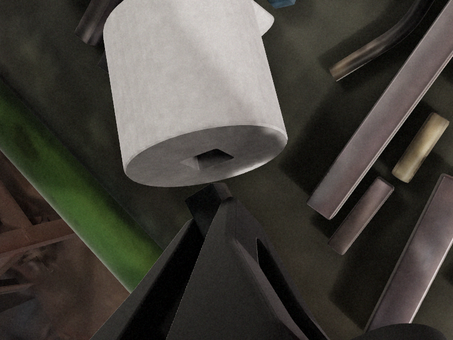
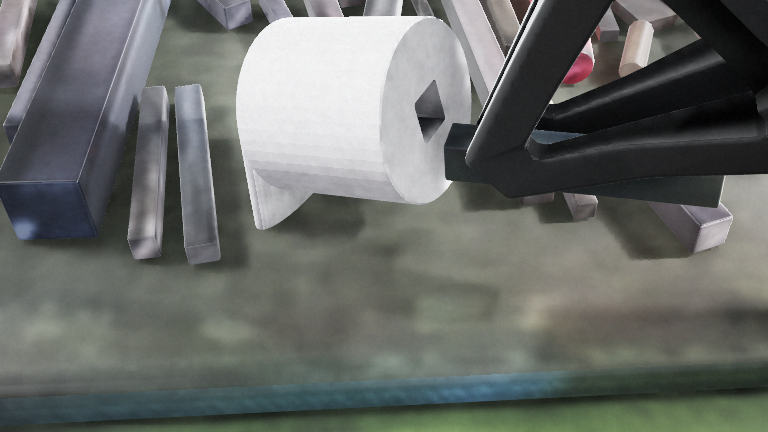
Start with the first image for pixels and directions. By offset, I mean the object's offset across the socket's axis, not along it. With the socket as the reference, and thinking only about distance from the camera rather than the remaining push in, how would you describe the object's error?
Further from the camera than the target

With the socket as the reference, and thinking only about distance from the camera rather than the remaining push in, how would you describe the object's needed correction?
Closer to the camera

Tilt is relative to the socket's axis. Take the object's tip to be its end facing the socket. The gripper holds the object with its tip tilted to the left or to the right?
The tip is tilted to the left.

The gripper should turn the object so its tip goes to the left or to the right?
So the tip goes to the right.

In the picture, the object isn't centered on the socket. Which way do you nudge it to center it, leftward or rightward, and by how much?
Rightward, 2.3 mm

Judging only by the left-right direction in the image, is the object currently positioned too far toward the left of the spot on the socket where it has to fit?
Yes

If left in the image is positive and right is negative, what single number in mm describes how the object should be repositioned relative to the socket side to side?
-2.3 mm

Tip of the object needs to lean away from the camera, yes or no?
Yes
